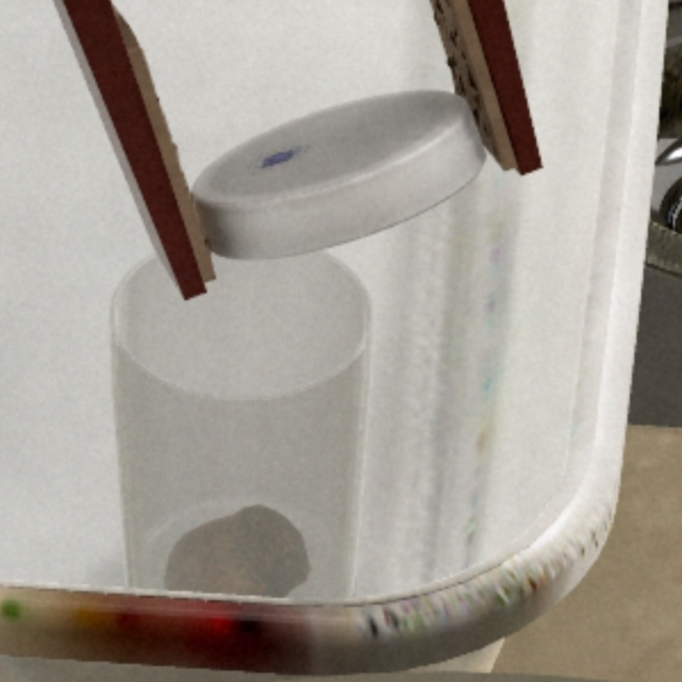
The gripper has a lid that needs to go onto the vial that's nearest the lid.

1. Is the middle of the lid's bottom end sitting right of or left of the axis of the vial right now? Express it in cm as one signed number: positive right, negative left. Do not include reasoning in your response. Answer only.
1.55

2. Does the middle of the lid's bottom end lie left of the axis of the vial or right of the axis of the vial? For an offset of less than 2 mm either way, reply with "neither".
right

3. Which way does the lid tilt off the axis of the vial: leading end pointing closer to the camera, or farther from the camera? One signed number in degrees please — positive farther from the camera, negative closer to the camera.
-22.3

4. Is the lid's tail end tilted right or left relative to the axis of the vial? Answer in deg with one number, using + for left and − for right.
18.3

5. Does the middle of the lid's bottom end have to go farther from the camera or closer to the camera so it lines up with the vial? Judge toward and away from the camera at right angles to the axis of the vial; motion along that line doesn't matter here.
closer

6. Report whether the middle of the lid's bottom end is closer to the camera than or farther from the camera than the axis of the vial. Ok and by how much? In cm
farther, 0.53 cm
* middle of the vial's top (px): [241, 312]
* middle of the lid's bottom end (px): [346, 200]
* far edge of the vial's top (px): [243, 228]
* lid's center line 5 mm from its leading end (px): [336, 169]
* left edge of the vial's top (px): [107, 311]
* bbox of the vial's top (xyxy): [107, 228, 374, 399]
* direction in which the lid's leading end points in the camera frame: [0.30, 0.90, 0.30]
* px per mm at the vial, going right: 6.7
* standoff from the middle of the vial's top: 1.74 cm
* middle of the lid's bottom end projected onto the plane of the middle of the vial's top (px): [344, 291]
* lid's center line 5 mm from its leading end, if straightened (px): [347, 174]
